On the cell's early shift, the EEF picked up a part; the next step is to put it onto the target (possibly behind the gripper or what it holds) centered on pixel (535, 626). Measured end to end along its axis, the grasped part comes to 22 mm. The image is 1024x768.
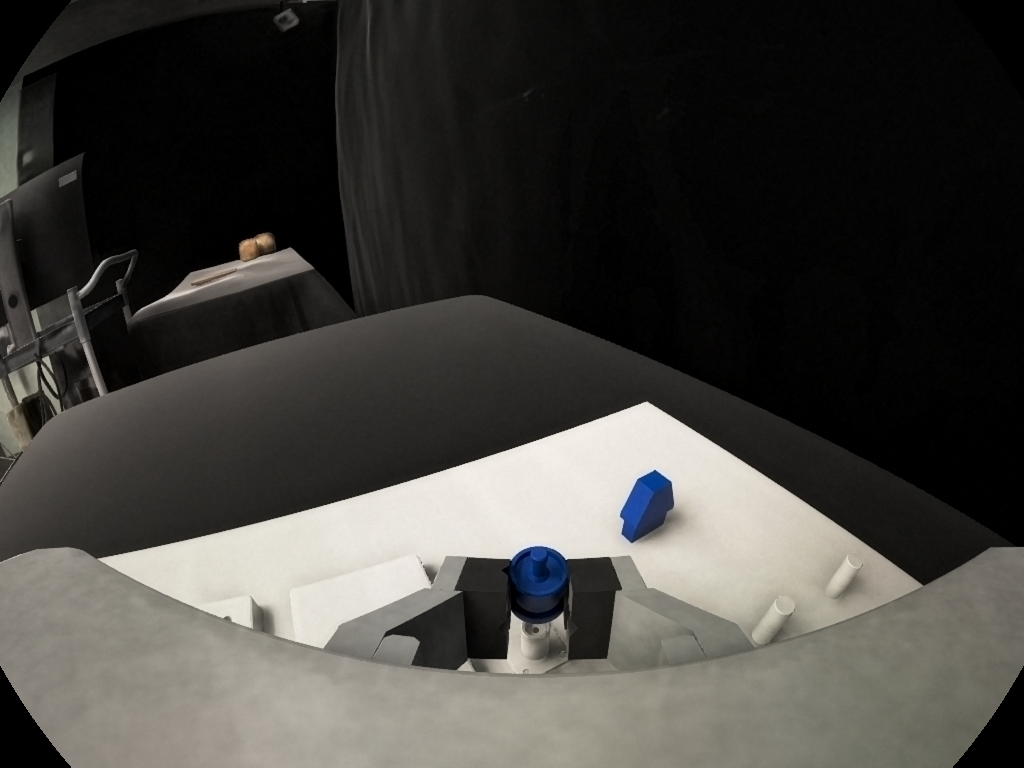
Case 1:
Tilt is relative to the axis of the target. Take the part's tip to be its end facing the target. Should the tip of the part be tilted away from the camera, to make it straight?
No

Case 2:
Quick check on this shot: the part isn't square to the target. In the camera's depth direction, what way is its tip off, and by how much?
Away from the camera, 6°

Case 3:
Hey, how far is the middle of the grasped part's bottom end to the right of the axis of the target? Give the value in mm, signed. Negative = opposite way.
0

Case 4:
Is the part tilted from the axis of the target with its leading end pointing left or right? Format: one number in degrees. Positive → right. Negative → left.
0

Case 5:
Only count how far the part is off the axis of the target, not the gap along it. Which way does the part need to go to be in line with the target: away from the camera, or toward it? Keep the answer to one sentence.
It needs to go away from the camera.

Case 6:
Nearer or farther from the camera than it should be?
nearer
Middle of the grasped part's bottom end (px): [537, 598]
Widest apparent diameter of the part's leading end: 59 px
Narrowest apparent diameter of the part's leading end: 50 px
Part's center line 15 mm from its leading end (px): [538, 569]
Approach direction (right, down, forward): [0.03, 0.89, 0.45]
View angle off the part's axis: 26 degrees
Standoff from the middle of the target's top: 18 mm
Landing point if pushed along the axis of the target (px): [536, 631]
